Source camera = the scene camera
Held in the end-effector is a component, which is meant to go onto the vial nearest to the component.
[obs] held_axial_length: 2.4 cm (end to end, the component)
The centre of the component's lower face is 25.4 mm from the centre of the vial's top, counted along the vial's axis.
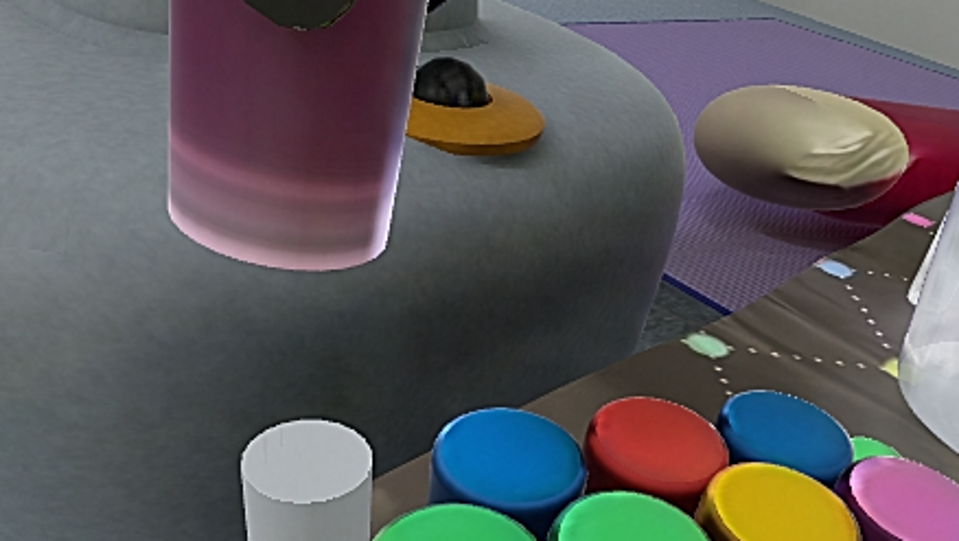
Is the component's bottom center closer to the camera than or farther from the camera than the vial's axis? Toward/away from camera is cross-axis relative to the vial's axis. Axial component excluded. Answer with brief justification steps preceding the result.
Bottom at (282, 220), vial at (308, 459)
Gap along the axis ≈ 25.4 mm
Pushed straight on, it lands at (293, 453)
Its miss has a component of 6.1 px farther from the camera
Scale that way ≈ 6.59 px/mm
Offset = 6.1 / 6.59 = 0.9 mm
So: Farther

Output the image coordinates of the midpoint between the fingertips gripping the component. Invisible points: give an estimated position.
(396, 27)

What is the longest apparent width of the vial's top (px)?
130 px

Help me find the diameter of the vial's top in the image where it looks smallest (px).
83 px

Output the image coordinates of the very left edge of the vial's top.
(241, 463)

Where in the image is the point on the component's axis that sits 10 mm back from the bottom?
(294, 99)

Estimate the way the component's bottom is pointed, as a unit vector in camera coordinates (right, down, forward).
[-0.28, 0.80, 0.54]

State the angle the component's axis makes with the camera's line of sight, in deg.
65 deg
